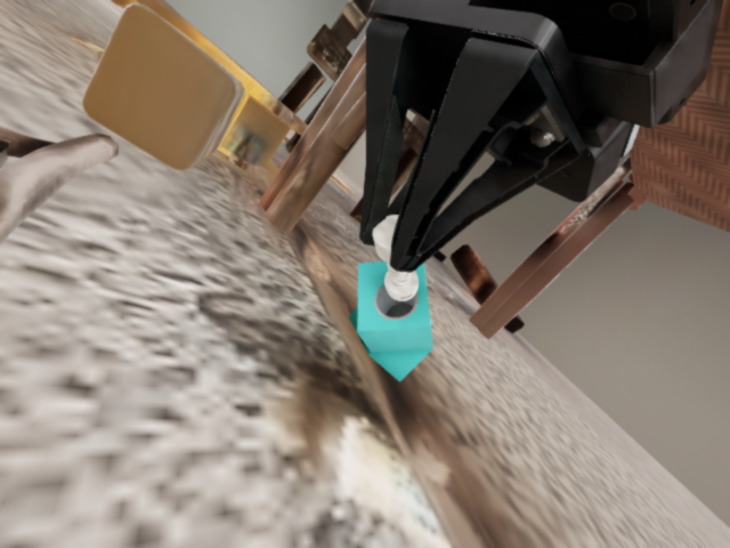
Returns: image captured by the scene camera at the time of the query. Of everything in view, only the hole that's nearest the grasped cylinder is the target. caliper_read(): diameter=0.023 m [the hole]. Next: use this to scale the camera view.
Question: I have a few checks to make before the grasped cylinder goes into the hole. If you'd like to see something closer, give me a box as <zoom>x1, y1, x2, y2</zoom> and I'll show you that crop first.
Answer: <zoom>340, 220, 470, 350</zoom>
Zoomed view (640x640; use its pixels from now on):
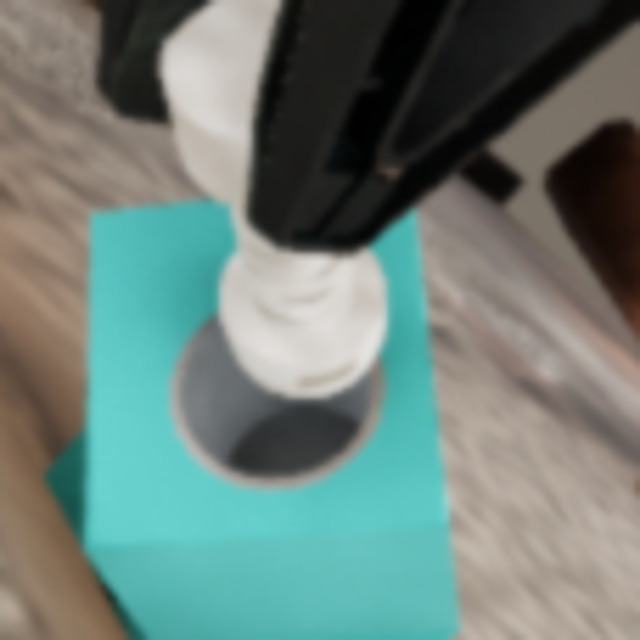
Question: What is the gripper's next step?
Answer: Swing the grasped cylinder's rear end 3 degrees left, pivoting on its leading end. Shift the grasped cylinder 5.3 mm left and 3.4 mm toward the camera. Then push it straight in.
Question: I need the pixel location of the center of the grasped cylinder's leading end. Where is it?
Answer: [307, 334]
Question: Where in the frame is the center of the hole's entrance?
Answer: [275, 387]
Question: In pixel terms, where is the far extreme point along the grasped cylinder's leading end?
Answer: [289, 275]
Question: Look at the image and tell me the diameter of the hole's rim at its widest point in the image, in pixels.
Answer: 196
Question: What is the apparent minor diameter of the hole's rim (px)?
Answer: 176
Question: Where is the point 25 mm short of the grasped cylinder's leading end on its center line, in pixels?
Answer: [290, 219]
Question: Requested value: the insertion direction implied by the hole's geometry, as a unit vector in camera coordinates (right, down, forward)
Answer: [0.22, 0.49, 0.84]
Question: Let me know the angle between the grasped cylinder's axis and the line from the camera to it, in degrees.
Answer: 29
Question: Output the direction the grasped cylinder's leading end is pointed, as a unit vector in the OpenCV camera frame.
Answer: [0.17, 0.52, 0.84]
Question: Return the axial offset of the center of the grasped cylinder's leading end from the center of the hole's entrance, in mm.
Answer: 4.4
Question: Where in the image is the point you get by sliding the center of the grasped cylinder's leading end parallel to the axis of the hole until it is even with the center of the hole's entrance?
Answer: [311, 351]
